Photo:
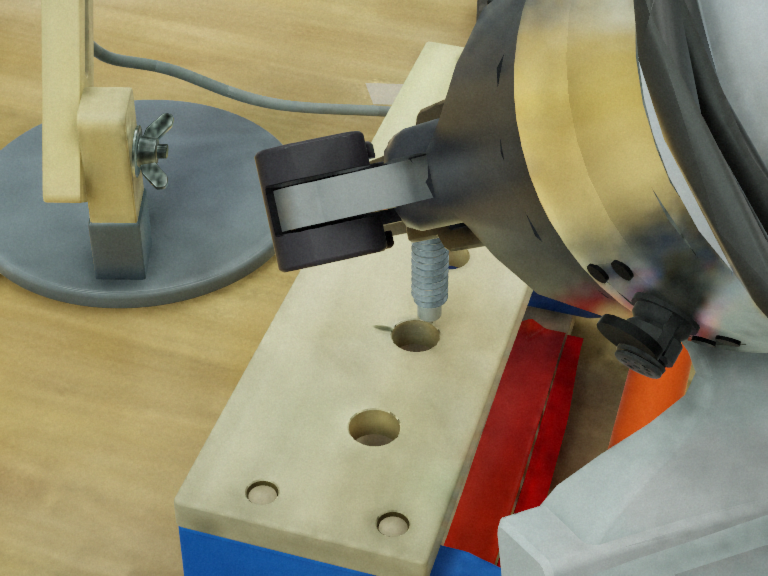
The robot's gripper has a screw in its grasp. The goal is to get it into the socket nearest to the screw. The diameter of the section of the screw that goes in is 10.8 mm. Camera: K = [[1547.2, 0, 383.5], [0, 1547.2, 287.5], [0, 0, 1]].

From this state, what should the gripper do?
Shift the screw 4 mm left and 6 mm closer to the camera. Then guide it straight in.
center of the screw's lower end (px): [429, 314]
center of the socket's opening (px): [415, 335]
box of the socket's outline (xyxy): [391, 319, 439, 351]
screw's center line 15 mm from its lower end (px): [429, 276]
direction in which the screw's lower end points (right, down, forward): [0.01, 0.77, 0.64]
